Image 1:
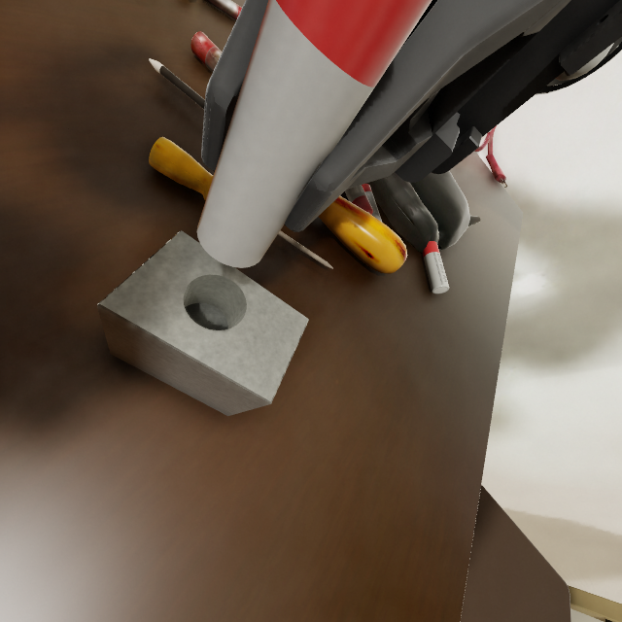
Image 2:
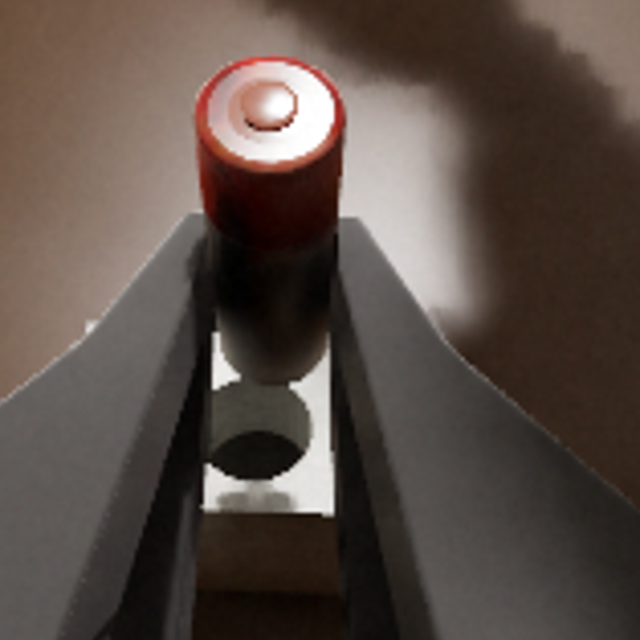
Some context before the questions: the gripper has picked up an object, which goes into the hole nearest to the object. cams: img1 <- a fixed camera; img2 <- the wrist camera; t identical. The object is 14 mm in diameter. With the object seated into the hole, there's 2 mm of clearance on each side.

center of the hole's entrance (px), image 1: (216, 301)
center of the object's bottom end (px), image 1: (231, 241)
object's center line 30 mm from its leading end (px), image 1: (302, 95)
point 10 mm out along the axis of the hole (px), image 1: (225, 286)
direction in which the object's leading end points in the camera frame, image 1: [-0.52, 0.45, 0.73]
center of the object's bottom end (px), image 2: (273, 339)
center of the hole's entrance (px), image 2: (253, 427)
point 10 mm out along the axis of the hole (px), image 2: (251, 399)
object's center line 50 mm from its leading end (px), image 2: (269, 103)
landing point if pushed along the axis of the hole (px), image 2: (276, 424)
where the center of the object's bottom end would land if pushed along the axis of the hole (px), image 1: (205, 296)

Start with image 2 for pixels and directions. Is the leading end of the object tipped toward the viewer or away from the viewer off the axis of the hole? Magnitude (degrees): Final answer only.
away, 4°

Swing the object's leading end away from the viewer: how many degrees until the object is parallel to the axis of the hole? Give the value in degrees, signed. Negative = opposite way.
-4

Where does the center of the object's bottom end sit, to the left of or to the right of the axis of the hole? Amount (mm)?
right, 3 mm

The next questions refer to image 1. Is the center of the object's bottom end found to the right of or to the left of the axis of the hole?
left

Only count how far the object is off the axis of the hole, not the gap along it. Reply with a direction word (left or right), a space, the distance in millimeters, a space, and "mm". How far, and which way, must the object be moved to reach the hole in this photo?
right 3 mm

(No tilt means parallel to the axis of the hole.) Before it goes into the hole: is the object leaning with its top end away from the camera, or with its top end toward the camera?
away
